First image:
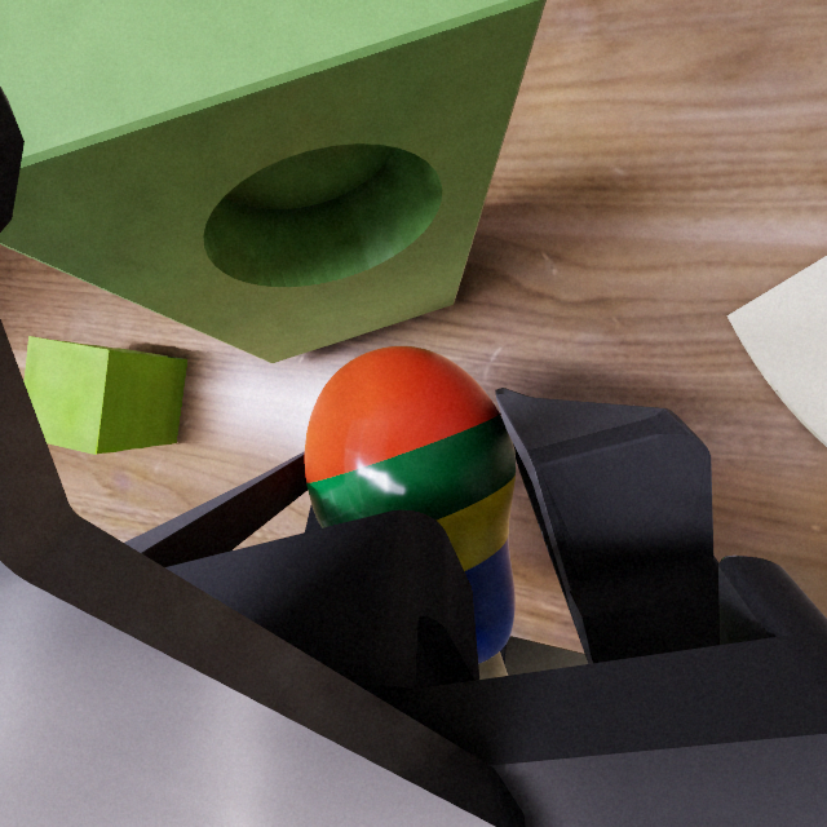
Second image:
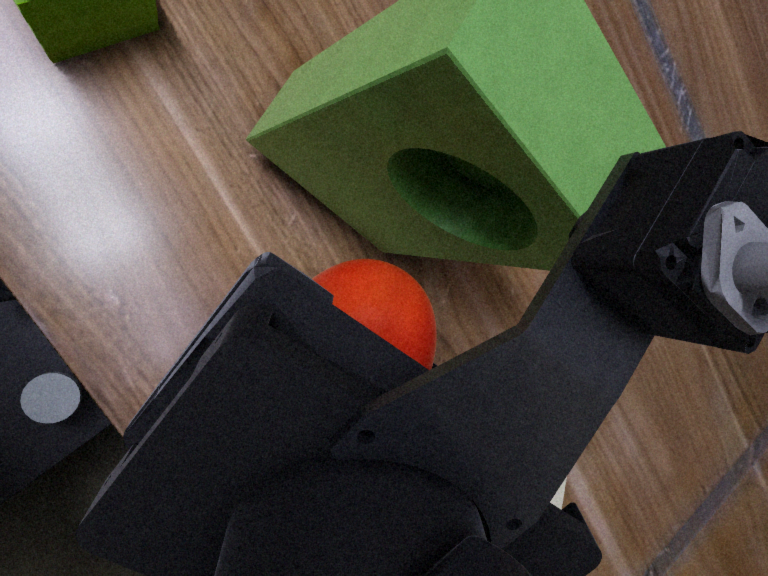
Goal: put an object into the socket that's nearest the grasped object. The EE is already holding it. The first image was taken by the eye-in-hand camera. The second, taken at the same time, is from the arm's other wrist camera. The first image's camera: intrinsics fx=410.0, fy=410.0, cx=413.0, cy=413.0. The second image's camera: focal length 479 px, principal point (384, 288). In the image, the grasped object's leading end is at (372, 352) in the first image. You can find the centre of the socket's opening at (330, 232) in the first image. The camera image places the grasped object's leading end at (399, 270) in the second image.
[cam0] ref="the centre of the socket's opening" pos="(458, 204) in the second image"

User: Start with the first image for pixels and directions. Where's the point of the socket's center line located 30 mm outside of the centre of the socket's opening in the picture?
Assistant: (364, 338)
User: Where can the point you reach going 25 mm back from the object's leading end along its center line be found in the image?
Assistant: (399, 432)
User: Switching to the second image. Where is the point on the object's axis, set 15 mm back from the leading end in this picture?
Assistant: (380, 303)
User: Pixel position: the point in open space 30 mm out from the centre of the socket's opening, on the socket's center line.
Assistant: (421, 269)
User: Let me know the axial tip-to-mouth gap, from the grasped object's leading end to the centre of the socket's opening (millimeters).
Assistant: 32
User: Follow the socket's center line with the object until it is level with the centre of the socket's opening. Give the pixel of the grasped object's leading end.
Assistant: (437, 204)
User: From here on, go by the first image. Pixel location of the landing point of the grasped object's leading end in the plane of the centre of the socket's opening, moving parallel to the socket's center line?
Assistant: (339, 253)
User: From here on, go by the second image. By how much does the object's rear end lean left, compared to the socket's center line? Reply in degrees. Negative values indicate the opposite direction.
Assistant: 0
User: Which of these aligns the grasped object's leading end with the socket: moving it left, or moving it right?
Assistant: Right
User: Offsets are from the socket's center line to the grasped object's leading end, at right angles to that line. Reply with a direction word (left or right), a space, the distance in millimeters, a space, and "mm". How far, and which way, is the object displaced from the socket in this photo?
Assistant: left 7 mm
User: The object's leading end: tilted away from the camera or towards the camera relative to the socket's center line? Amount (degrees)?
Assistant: 1° towards
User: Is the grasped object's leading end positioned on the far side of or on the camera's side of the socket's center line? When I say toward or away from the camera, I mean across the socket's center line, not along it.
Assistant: Far side
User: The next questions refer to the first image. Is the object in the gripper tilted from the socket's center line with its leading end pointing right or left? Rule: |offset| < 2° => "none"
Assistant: none
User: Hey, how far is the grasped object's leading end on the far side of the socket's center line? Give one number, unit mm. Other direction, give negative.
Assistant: 13
